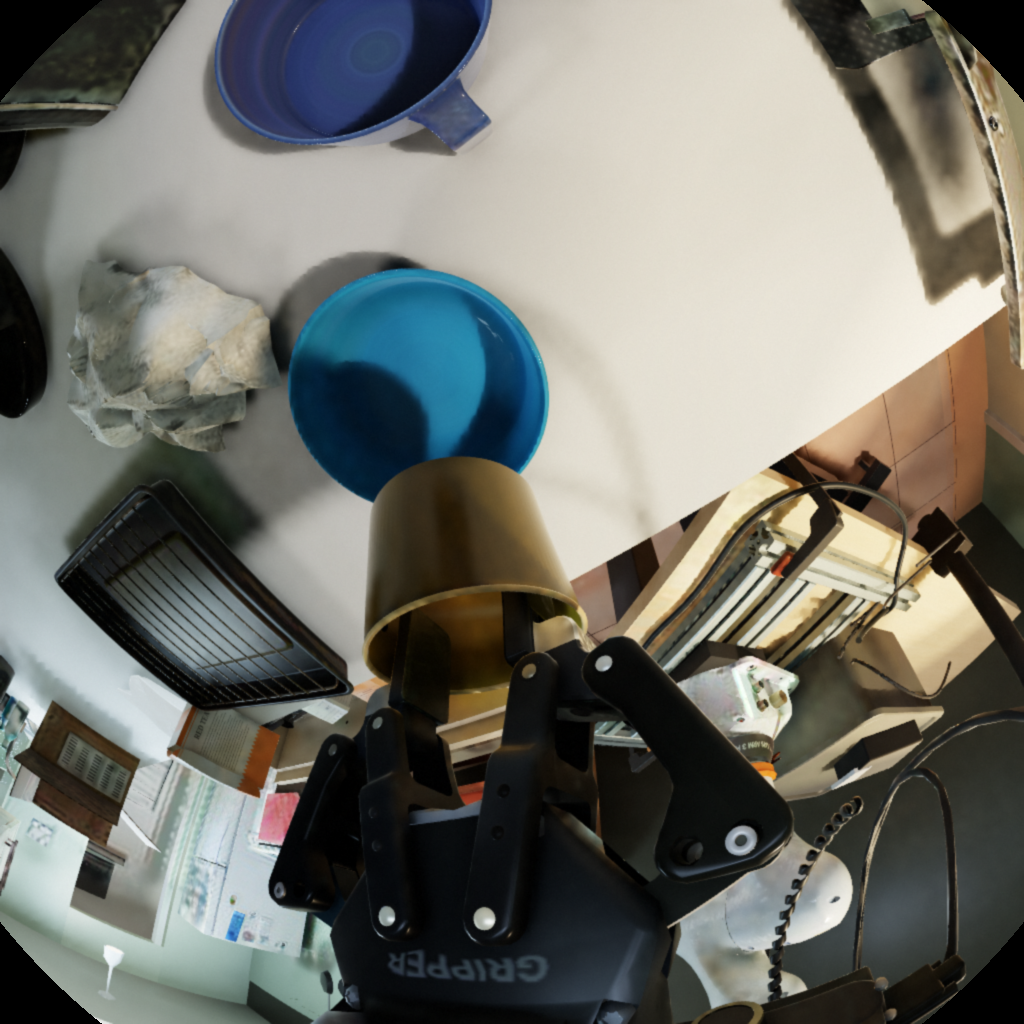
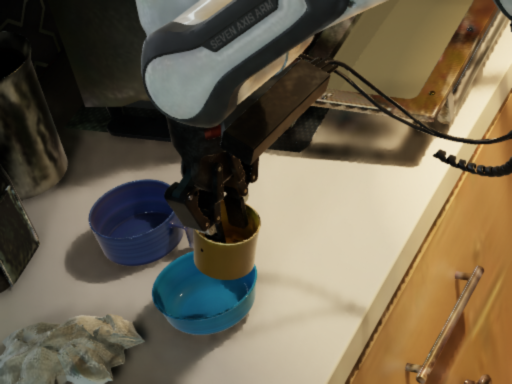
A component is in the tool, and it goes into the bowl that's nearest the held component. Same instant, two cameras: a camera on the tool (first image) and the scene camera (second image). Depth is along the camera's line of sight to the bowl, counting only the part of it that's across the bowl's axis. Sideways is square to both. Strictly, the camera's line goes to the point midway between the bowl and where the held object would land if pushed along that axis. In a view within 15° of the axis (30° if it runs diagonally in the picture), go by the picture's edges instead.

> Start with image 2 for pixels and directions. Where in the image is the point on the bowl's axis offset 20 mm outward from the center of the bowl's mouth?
[199, 268]
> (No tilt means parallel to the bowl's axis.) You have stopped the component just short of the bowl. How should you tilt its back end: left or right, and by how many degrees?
Left, 14°
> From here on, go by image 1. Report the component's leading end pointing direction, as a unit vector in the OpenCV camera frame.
[-0.20, -0.72, 0.67]
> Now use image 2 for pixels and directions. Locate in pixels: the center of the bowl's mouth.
[204, 282]
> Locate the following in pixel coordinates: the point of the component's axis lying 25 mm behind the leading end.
[225, 242]
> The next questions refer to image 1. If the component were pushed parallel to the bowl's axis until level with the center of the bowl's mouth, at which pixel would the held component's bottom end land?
[465, 464]
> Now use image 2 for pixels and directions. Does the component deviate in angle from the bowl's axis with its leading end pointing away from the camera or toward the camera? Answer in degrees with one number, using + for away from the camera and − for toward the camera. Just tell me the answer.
+7
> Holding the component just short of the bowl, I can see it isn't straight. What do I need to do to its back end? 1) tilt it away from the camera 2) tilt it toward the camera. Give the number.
1
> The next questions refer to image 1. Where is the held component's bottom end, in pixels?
[454, 520]
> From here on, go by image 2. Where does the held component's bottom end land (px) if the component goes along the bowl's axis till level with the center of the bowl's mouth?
[233, 288]
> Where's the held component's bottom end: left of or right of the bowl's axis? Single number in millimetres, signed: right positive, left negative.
+28
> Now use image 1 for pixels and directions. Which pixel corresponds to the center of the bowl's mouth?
[411, 405]
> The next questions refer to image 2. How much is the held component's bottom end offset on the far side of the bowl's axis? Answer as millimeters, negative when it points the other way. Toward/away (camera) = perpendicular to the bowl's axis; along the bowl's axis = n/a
-24
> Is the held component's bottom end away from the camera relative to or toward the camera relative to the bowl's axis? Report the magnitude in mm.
toward, 24 mm
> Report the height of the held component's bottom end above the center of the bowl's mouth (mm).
41 mm
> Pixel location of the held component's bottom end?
[224, 259]
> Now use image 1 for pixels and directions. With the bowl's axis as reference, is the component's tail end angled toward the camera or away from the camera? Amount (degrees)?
away, 4 degrees
